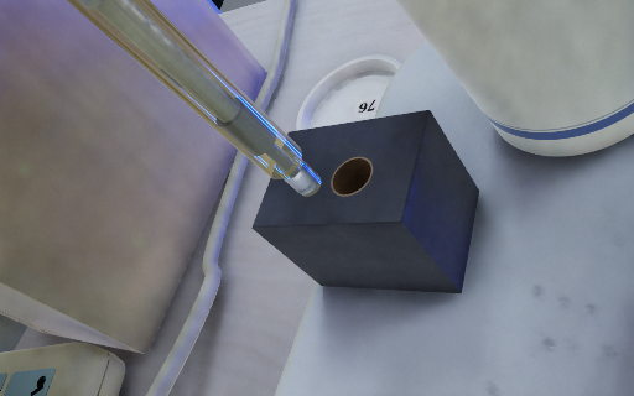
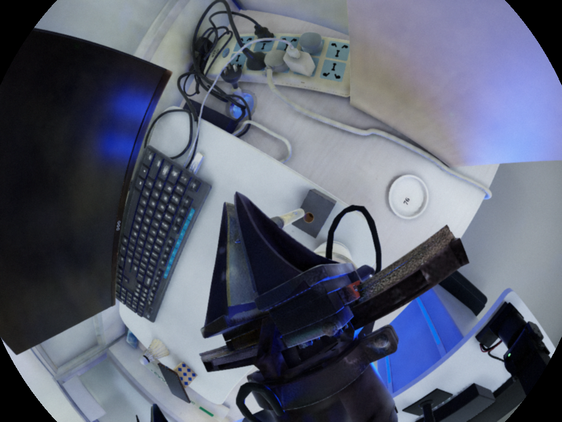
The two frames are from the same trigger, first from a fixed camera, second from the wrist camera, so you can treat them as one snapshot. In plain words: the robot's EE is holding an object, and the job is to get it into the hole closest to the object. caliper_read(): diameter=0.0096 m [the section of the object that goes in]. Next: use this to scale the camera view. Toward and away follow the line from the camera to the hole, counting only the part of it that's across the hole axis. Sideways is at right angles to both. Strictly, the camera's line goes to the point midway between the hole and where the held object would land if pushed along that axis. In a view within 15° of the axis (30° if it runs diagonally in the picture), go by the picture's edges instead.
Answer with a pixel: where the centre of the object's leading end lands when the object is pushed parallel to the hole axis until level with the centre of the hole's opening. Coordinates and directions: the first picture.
[328, 204]

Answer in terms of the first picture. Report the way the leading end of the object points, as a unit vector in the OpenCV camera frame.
[0.54, 0.49, 0.69]

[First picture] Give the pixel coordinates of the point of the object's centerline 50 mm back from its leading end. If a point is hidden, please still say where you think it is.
[160, 48]

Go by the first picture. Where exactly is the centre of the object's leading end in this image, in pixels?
[310, 185]

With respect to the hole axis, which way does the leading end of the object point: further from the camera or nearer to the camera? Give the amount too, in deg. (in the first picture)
further, 1.8 degrees

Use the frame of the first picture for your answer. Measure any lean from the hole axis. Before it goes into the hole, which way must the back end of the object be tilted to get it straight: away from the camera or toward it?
The back end must be tilted 1.8° away from the camera.

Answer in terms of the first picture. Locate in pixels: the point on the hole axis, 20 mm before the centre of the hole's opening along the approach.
[309, 127]

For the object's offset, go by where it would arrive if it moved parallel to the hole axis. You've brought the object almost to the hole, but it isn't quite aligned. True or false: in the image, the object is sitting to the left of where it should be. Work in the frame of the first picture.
True

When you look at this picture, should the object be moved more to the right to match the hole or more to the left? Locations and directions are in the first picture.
right

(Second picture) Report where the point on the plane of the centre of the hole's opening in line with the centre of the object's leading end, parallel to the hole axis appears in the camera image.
[304, 210]

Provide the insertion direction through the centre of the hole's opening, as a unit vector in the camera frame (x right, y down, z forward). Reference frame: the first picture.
[0.52, 0.53, 0.67]

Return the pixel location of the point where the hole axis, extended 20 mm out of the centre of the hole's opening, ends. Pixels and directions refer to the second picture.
[305, 220]

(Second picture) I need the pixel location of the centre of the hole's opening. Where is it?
[308, 217]

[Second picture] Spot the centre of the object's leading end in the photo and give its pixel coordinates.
[302, 211]

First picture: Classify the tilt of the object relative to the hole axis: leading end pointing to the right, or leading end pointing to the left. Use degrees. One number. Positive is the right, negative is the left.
2.5

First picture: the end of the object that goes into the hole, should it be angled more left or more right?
left

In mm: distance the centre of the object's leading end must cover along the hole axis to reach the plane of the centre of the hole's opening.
8.5 mm

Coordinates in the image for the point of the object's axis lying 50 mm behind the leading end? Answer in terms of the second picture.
[289, 218]

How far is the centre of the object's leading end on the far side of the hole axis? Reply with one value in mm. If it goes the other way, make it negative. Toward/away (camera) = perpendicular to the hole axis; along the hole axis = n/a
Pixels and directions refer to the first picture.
-1.9

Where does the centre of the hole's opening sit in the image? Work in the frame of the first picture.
[351, 176]

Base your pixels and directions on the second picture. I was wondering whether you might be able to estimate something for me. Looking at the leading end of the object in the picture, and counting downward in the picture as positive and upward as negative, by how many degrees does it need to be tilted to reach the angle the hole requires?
-1.6°
